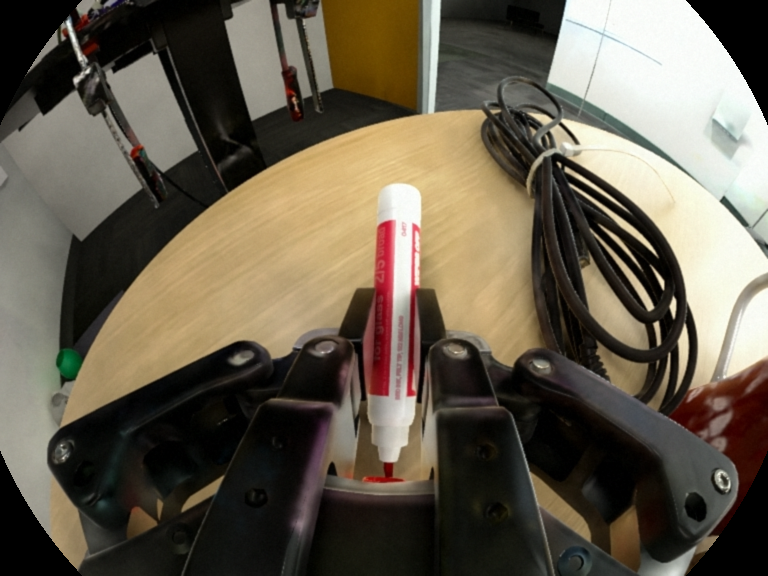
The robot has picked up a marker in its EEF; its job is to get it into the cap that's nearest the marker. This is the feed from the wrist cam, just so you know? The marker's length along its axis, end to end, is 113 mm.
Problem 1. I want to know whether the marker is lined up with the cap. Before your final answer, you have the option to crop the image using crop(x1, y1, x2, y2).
crop(340, 390, 440, 490)
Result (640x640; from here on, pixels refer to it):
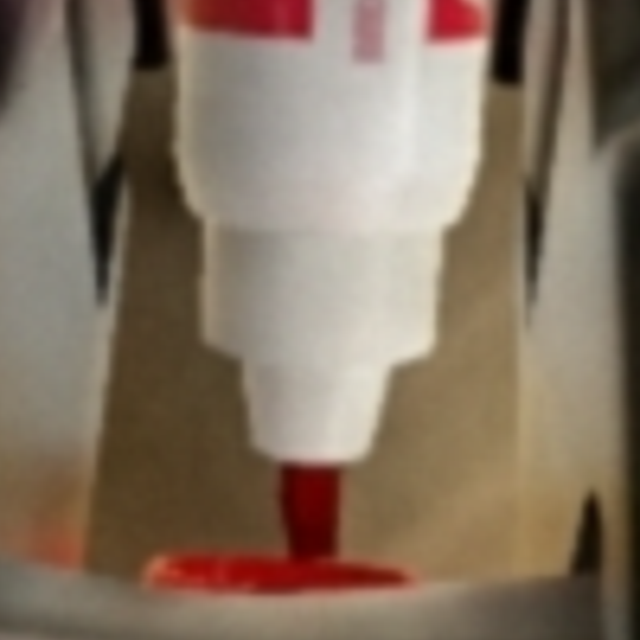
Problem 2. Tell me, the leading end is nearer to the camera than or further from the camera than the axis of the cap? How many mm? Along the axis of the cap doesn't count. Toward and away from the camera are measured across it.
Unclear from this view: somewhere between 10 mm nearer and 5 mm further. I'd look again from closer, or from another side.
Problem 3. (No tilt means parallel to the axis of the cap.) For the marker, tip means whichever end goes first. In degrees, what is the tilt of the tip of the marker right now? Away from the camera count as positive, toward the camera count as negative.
+15°
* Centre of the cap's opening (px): [285, 575]
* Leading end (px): [309, 553]
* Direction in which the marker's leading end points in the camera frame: [-0.05, 0.96, -0.29]
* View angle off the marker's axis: 69°
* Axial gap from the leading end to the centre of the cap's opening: 1 mm
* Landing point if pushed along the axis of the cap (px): [308, 575]
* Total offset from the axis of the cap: 1 mm
